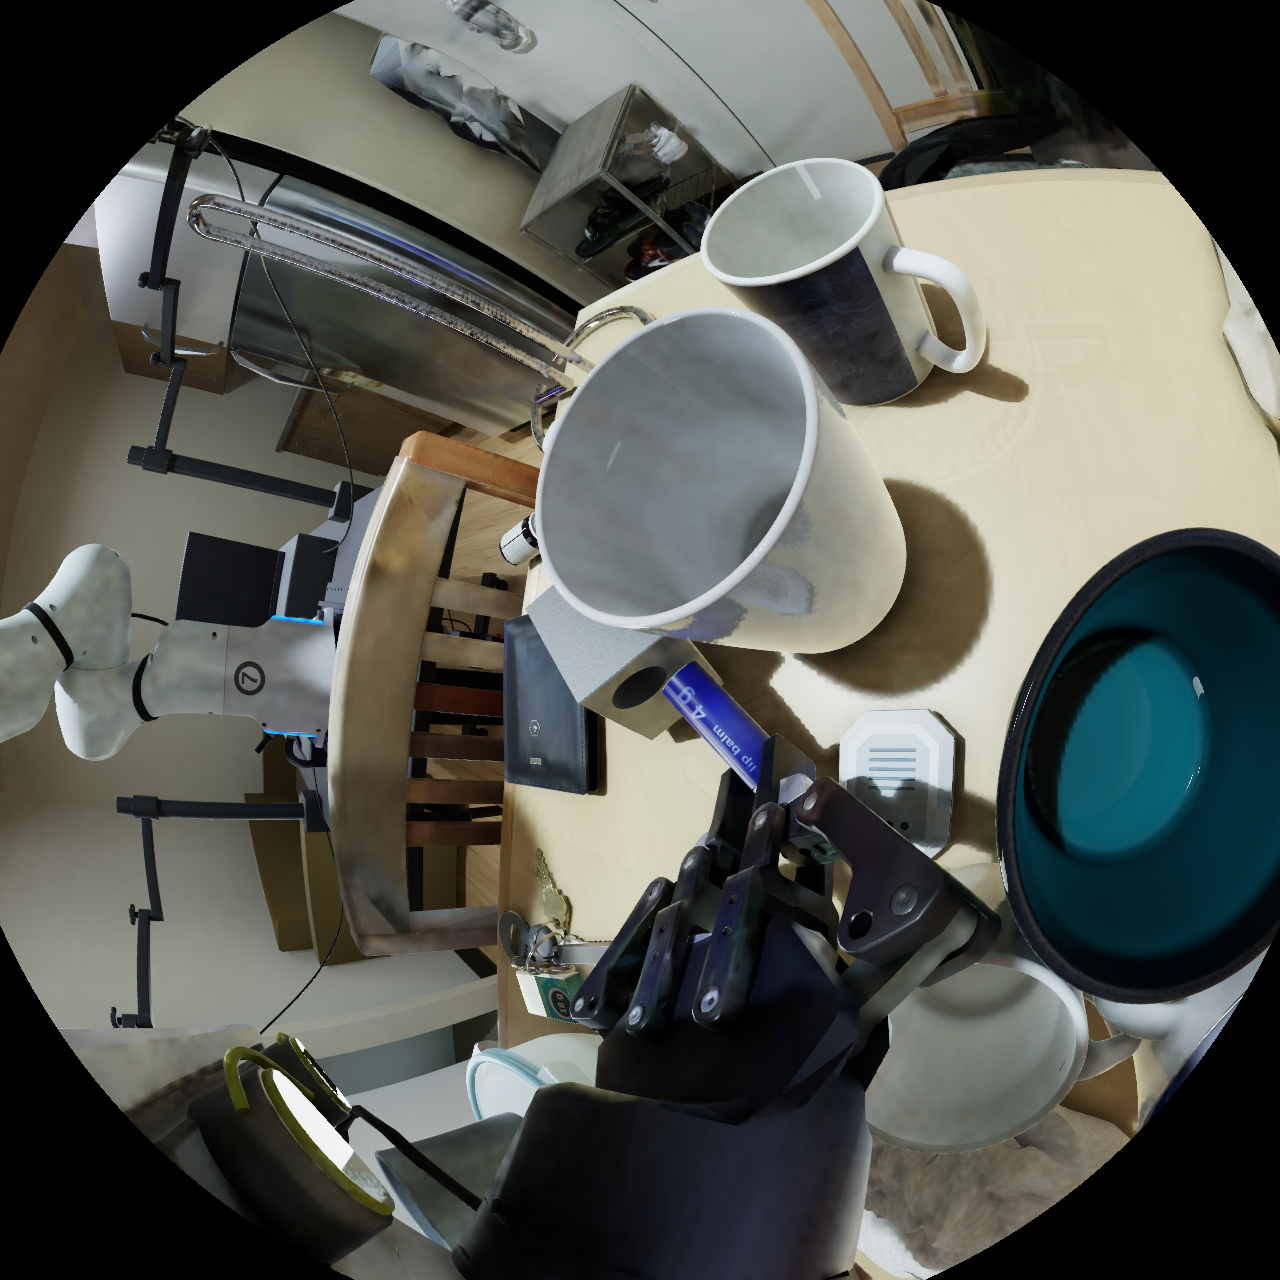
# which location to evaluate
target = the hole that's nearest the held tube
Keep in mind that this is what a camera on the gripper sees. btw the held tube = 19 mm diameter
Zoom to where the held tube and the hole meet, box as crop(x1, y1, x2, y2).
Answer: crop(580, 610, 780, 810)
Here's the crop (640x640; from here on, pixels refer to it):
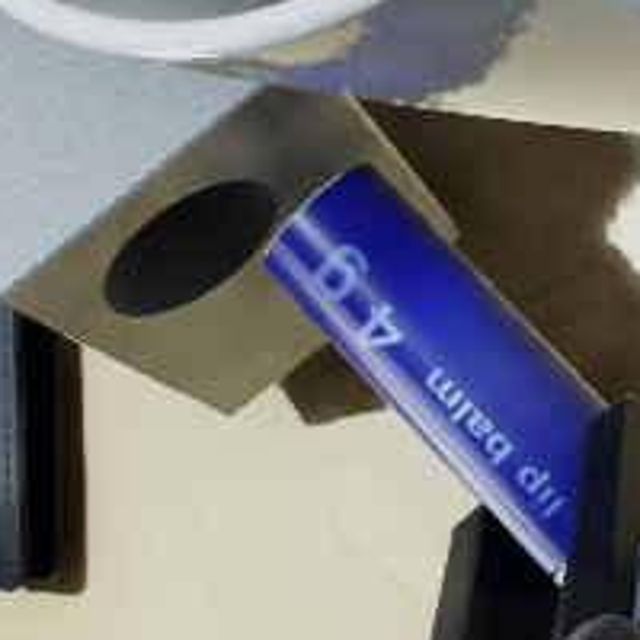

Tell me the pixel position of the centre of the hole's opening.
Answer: [192, 250]

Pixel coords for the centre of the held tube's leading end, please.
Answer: [317, 214]

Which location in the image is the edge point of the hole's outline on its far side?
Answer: [220, 284]

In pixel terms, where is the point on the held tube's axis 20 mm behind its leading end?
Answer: [426, 330]

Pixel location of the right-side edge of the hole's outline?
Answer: [274, 192]

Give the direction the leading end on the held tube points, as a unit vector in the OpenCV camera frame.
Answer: [-0.65, -0.68, 0.34]

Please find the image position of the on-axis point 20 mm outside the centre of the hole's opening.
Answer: [276, 374]

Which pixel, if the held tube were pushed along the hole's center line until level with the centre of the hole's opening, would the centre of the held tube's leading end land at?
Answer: [300, 192]

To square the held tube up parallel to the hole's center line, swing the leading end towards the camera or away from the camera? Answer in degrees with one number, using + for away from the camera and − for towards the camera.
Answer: 12

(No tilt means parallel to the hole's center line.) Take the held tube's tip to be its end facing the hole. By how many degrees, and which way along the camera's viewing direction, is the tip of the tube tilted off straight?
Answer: 12° toward the camera

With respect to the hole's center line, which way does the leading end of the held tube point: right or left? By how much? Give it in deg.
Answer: 7° left

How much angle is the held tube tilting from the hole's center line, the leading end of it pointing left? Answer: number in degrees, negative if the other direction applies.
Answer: 7
